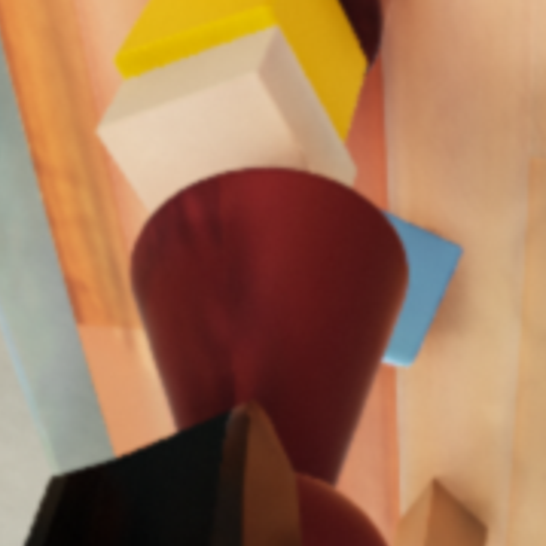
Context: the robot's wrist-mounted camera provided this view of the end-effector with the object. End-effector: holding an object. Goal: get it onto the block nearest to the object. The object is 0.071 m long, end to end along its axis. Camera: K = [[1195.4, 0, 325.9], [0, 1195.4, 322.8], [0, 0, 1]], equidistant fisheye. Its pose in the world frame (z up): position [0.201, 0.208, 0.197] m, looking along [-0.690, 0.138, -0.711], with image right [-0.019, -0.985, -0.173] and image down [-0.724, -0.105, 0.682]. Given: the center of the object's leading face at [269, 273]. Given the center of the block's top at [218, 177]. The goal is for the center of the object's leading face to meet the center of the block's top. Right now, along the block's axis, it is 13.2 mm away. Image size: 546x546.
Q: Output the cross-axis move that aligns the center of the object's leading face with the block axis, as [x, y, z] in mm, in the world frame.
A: [6.2, 10.2, 0.0]

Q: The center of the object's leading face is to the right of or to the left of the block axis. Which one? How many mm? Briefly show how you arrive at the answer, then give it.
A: Leading end at [269, 273], block at [218, 177]
Gap along the axis ≈ 13.2 mm
Pushed straight on, it lands at [287, 216]
Its miss has a component of 78.0 px to the right
Scale that way ≈ 6.71 px/mm
Offset = 78.0 / 6.71 = 11.6 mm
So: Right, 11.6 mm

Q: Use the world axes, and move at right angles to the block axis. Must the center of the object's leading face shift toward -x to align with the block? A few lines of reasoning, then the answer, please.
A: Move to the right ≈ -11.6 mm, along [-0.32, -0.95, 0.00]
Move away from the viewer ≈ -2.6 mm, along [-0.95, 0.32, 0.00]
x: -11.6 × -0.32 + -2.6 × -0.95 = 6.2 mm
So: No

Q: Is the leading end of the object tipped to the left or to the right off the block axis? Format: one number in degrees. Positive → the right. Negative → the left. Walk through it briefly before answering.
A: Leading end at [269, 273]
20 mm back along its center line: [266, 377]
If it were straight, that would be at [237, 374]
The difference has a component of 28.7 px to the right
At about 7.7 px/mm, that's 28.7 / 7.7 = 3.7 mm
Its tail end leans asin(3.7 / 20) = 11° that way, so its leading end points to the left
So: -11

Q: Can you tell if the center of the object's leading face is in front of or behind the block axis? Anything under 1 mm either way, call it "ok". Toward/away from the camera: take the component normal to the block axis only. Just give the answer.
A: Behind

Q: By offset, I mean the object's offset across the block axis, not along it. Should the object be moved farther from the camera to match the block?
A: No

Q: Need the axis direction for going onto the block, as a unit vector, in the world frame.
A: [0.00, 0.00, -1.00]

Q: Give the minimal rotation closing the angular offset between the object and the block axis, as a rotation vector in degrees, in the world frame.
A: [-11, 1, 0]
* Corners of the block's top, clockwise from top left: [91, 129], [257, 71], [345, 225], [185, 269]
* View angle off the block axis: 40°
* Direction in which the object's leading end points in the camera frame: [-0.02, -0.70, 0.71]
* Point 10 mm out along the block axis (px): [201, 219]
